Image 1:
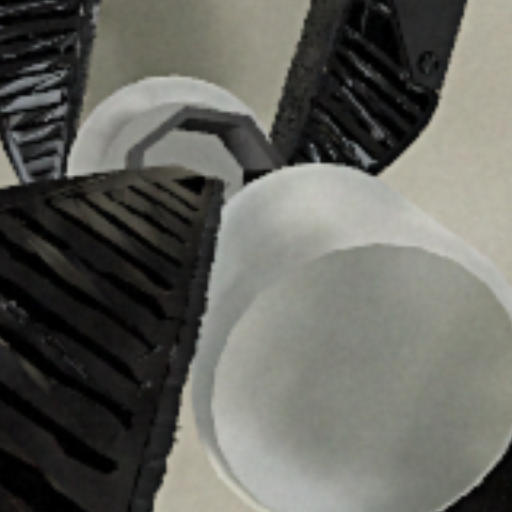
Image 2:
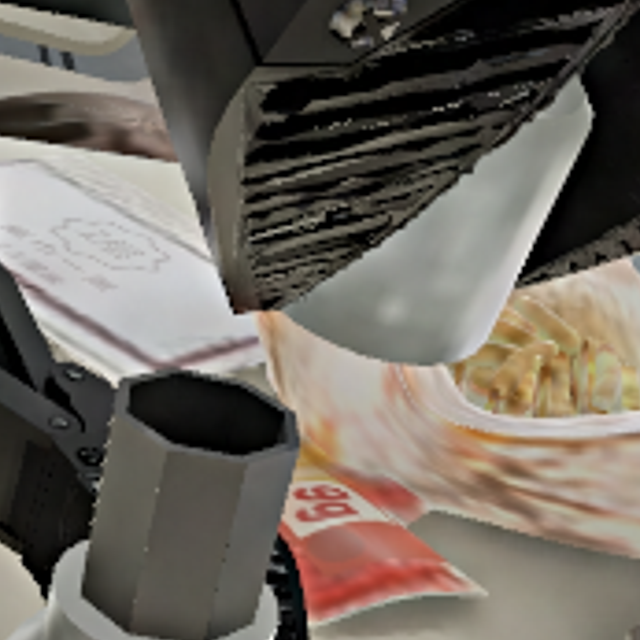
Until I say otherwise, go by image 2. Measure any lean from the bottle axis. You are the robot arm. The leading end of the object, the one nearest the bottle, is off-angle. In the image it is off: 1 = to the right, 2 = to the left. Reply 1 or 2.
2
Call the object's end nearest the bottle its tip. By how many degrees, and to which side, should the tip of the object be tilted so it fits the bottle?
5° to the right
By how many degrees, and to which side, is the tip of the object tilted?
5° to the left
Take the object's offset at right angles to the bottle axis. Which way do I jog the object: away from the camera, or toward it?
toward
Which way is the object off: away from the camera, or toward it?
away
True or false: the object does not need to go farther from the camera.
True
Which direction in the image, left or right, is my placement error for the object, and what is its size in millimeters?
Right, 13.5 mm
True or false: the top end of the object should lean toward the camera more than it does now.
False
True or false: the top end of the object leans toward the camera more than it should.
True
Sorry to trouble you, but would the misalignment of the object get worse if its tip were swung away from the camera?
Yes
